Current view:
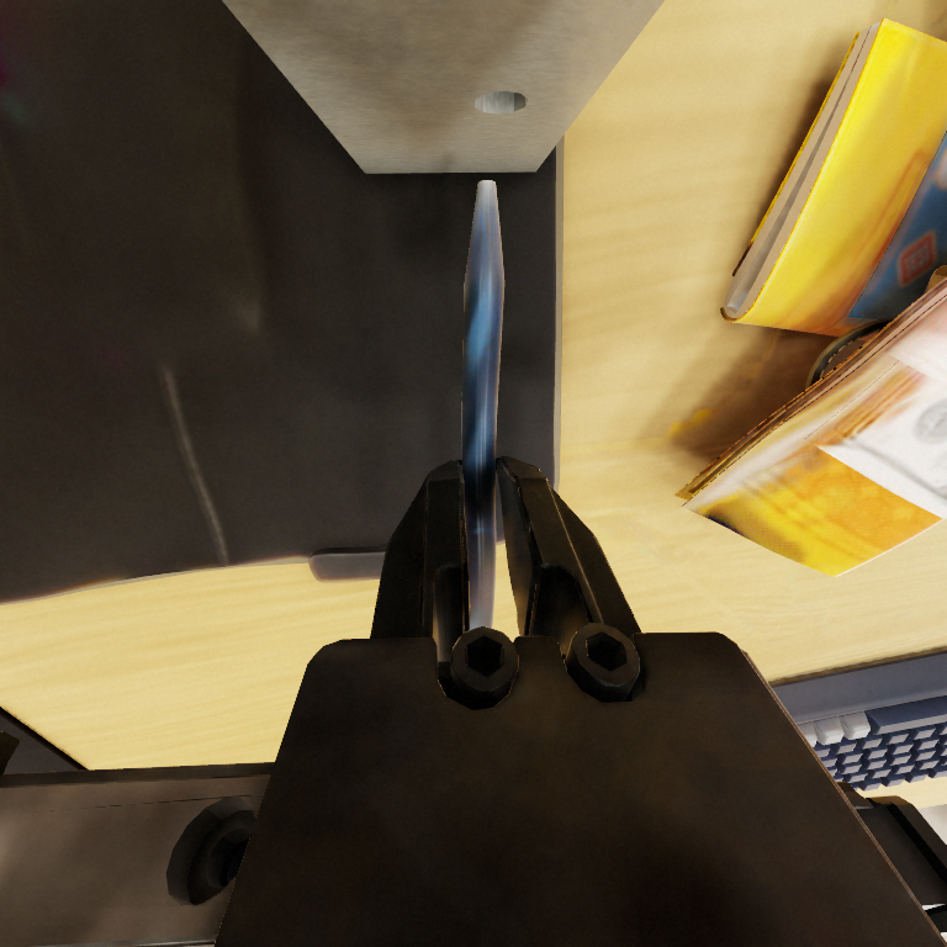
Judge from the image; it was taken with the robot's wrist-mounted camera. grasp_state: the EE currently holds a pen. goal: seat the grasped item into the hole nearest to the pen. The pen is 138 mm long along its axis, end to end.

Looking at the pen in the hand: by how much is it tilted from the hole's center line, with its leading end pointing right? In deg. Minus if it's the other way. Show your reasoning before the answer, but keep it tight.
Leading end at (486, 183)
50 mm back along its center line: (483, 408)
If it were straight, that would be at (486, 404)
The difference has a component of 2.5 px left
At about 3.6 px/mm, that's 2.5 / 3.6 = 0.7 mm
Its tail end leans asin(0.7 / 50) = 1° that way, so its leading end points right
Final answer: 1

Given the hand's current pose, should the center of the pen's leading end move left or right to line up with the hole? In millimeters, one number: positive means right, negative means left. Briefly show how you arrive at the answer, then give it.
Leading end at (486, 183), hole at (500, 103)
Gap along the axis ≈ 12.8 mm
Pushed straight in, it lands at (486, 104)
Its miss has a component of 14.3 px left
Scale that way ≈ 4.94 px/mm
Offset = 14.3 / 4.94 = 2.9 mm
Final answer: 2.9

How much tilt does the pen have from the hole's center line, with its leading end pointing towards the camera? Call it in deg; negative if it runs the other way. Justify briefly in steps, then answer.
If it were straight, the pen would be seen about 79° from end-on
It's seen about 74° from end-on
Its tail end leans 79 - 74 = 5° towards the camera, so its leading end points away from the camera
Final answer: -5

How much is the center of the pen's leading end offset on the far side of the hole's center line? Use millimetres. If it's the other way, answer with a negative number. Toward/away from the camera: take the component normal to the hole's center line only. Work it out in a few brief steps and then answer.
Leading end at (486, 183), hole at (500, 103)
Gap along the axis ≈ 12.8 mm
Pushed straight in, it lands at (486, 104)
Its miss has a component of 0.2 px away from the camera
Scale that way ≈ 2.1 px/mm
Offset = 0.2 / 2.1 = 0.1 mm
Final answer: 0.1

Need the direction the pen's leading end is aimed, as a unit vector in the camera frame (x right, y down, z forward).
[0.00, -0.92, -0.38]
